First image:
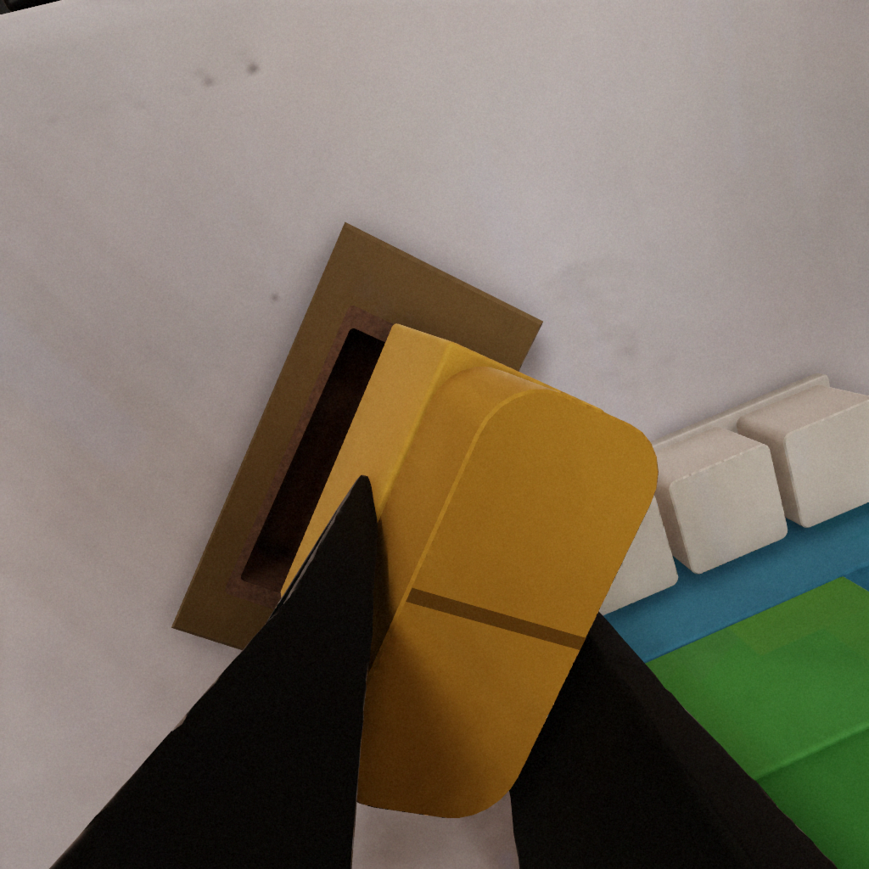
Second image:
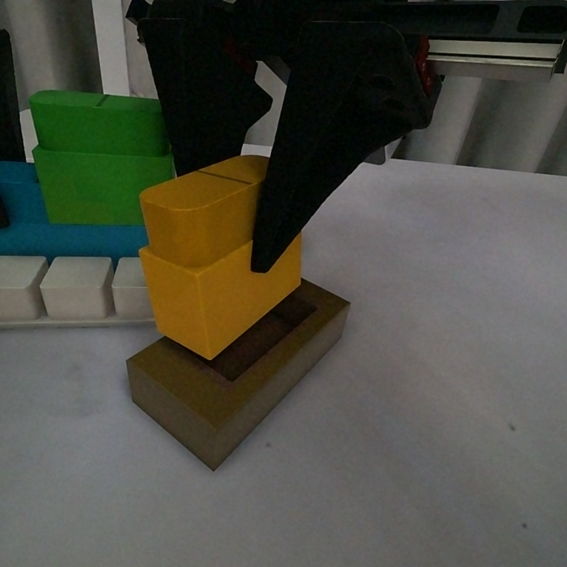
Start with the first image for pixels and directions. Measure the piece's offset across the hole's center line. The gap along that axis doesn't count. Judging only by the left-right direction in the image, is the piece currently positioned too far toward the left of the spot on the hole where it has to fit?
No

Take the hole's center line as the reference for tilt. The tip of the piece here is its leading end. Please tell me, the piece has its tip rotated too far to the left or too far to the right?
Too far to the left.

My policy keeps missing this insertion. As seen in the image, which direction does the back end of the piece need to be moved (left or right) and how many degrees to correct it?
Left, 7.3 degrees

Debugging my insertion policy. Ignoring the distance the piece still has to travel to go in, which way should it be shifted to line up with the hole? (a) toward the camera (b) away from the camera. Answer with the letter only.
b

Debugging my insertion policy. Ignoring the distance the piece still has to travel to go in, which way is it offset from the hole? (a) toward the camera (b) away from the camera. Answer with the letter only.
a
